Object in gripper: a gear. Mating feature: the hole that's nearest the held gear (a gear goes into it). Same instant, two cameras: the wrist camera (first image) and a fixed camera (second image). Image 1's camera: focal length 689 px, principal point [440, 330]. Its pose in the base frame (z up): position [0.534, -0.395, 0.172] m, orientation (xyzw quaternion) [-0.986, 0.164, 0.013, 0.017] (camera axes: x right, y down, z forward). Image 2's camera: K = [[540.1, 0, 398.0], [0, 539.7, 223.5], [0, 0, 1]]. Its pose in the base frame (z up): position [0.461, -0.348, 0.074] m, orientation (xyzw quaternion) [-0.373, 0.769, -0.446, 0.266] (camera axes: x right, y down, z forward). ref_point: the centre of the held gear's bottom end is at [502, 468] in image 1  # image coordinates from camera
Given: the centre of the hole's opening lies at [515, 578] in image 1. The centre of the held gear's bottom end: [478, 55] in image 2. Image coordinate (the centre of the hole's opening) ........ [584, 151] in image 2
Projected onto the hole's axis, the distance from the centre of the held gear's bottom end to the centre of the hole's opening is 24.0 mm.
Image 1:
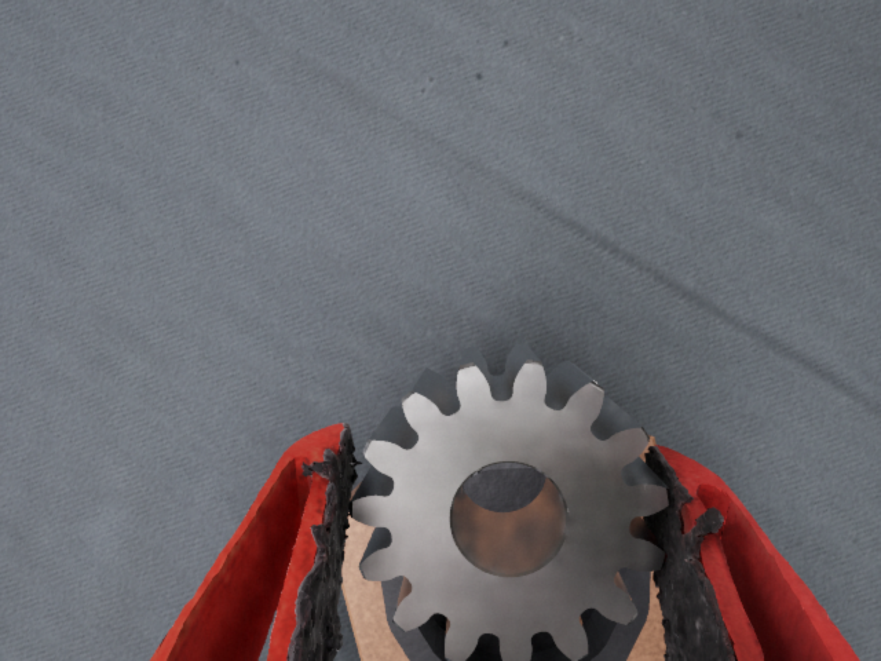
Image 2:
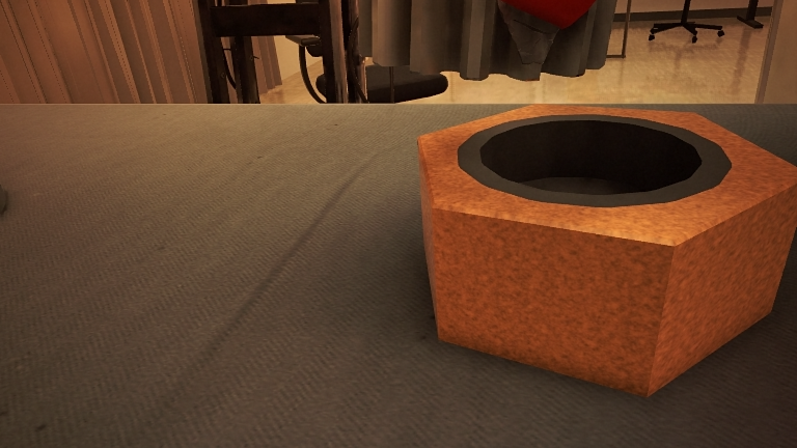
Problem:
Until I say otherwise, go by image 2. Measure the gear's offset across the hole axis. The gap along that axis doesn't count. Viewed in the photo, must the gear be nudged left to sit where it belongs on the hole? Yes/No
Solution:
No
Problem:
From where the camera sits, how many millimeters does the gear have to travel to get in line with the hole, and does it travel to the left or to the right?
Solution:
20.6 mm, to the right
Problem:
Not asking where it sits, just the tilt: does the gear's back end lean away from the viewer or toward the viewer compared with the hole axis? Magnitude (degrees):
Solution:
Away, 1.5°
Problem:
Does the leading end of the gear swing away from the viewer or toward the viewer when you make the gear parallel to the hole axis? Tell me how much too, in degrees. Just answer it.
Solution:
Away, 1.5°
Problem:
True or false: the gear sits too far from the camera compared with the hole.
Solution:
False
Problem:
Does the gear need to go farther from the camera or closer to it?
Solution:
Farther from the camera, by 16.5 mm.
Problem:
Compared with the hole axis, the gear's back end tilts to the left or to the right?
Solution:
Right
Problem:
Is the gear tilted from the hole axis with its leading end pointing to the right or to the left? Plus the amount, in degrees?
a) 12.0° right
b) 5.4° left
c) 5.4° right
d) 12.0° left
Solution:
b
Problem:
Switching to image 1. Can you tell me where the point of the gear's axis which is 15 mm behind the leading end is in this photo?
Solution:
[505, 495]
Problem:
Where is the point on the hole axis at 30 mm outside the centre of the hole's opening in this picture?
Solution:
[530, 640]
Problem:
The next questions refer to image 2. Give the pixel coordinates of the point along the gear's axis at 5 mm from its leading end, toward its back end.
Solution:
[481, 25]
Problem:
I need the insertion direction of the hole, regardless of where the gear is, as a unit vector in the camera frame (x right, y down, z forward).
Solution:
[0.08, 0.88, 0.46]
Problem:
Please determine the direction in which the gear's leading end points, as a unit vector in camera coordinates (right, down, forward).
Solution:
[-0.02, 0.89, 0.46]
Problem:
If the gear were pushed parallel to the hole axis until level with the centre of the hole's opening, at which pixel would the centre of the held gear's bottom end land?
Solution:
[479, 179]
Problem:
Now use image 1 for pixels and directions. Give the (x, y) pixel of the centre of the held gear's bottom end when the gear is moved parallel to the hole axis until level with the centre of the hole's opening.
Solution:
[495, 448]
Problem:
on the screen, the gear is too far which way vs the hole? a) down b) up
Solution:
b
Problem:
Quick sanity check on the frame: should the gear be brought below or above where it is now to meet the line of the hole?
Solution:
Below
